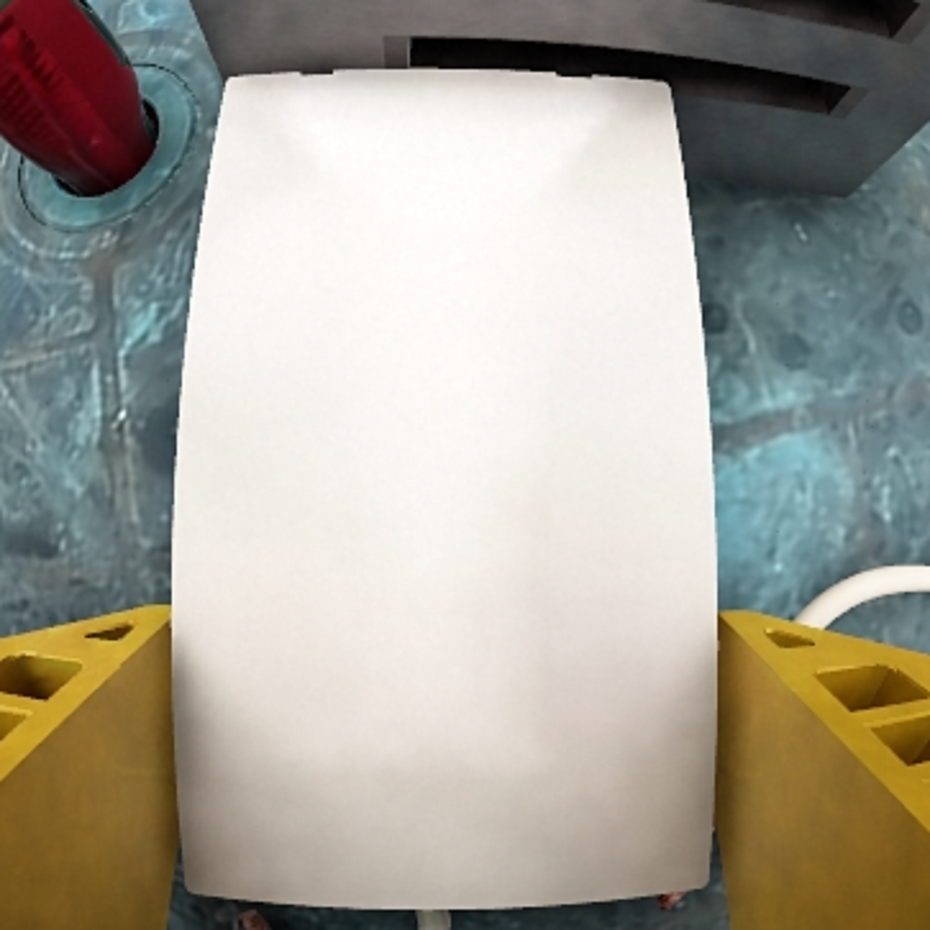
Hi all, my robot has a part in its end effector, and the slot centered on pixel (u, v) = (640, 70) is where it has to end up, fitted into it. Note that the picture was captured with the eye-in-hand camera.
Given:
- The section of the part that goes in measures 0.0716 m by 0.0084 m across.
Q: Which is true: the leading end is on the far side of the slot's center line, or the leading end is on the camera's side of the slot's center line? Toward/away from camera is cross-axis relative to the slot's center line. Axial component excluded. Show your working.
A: Leading end at (446, 80), slot at (640, 70)
Gap along the axis ≈ -0.1 mm
Pushed straight in, it lands at (446, 80)
Its miss has a component of 4.2 px away from the camera
Scale that way ≈ 3.75 px/mm
Offset = 4.2 / 3.75 = 1.1 mm
Final answer: far side
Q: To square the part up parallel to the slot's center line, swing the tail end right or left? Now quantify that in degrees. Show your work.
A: Leading end at (446, 80)
50 mm back along its center line: (444, 374)
If it were straight, that would be at (439, 377)
The difference has a component of 6.5 px right
At about 7.28 px/mm, that's 6.5 / 7.28 = 0.9 mm
Its tail end leans asin(0.9 / 50) = 1° that way, so its leading end points left
Final answer: 1° left
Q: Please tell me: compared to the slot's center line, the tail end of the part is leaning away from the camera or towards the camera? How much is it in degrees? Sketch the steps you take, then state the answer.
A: Leading end at (446, 80)
50 mm back along its center line: (444, 374)
If it were straight, that would be at (439, 377)
The difference has a component of 2.6 px towards the camera
At about 2.14 px/mm, that's 2.6 / 2.14 = 1.2 mm
Its tail end leans asin(1.2 / 50) = 1° that way, so its leading end points away from the camera
Final answer: 1° towards
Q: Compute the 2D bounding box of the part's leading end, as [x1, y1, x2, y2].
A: [226, 76, 667, 104]
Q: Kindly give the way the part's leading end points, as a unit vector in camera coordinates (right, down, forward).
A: [-0.01, -0.98, 0.20]
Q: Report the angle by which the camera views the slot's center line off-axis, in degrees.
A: 52
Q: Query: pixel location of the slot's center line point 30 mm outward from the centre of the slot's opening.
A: (658, 236)
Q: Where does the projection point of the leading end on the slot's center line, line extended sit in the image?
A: (640, 70)
